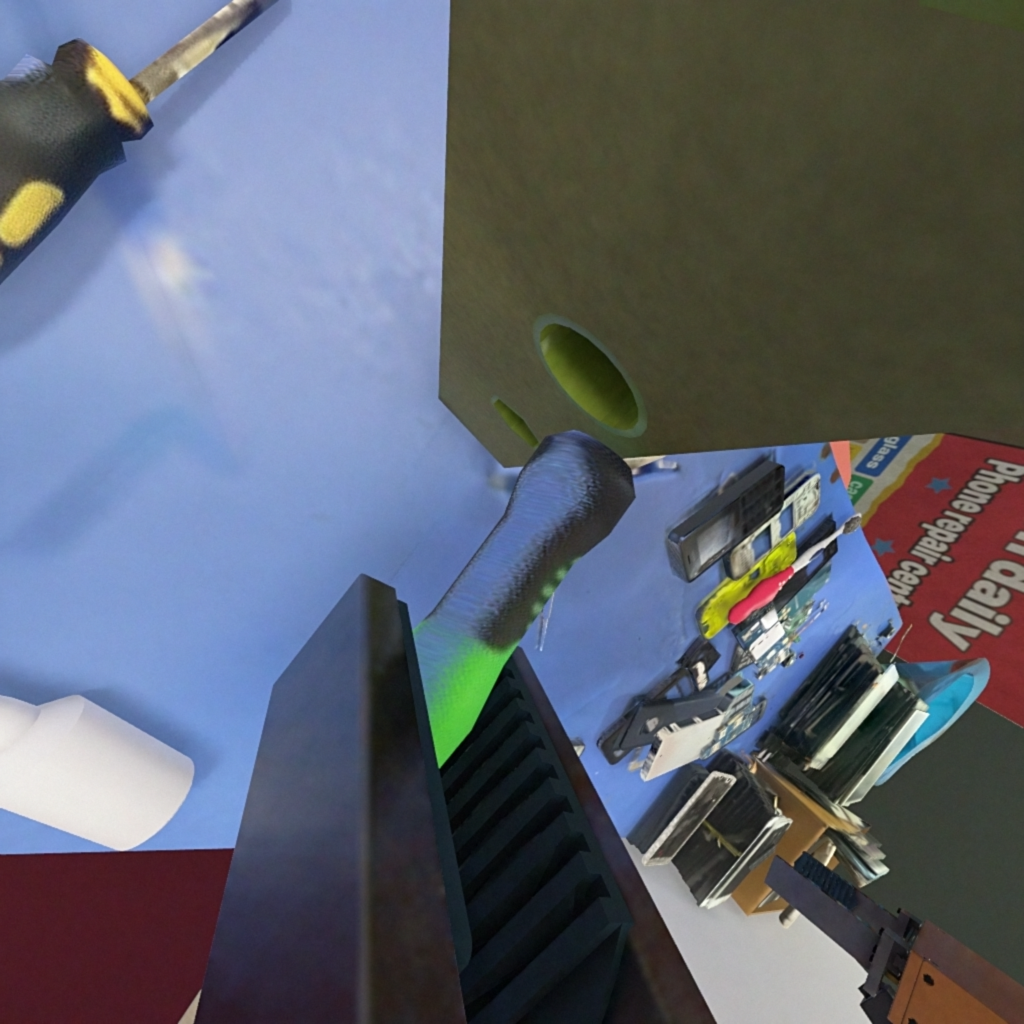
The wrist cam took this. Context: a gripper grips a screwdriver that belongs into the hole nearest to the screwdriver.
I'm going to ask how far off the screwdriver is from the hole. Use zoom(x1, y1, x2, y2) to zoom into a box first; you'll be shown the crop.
zoom(320, 130, 950, 760)
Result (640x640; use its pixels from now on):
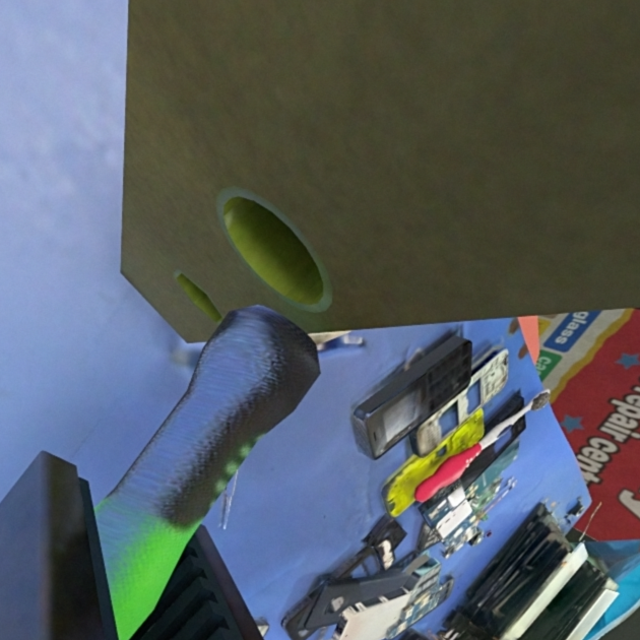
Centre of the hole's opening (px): (271, 254)
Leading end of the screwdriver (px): (284, 327)
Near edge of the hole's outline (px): (289, 227)
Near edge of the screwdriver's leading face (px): (296, 321)
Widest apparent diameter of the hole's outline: 137 px
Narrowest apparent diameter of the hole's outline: 55 px
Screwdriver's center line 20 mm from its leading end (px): (204, 439)
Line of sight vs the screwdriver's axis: 78°
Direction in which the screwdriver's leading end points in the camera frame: [0.58, -0.81, -0.01]
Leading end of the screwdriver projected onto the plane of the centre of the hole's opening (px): (302, 309)
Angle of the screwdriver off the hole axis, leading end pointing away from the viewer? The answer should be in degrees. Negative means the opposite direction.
-4
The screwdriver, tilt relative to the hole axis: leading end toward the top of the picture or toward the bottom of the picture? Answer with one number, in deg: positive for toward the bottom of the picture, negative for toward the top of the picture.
-10
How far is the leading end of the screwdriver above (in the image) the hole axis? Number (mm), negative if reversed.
-8.5
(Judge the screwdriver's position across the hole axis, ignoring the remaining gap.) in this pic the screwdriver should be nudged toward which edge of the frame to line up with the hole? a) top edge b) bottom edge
a
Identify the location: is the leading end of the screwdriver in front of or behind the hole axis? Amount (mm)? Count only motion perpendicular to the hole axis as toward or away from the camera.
Behind, 5.8 mm
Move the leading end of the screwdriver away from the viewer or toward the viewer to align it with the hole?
Toward
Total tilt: 11°
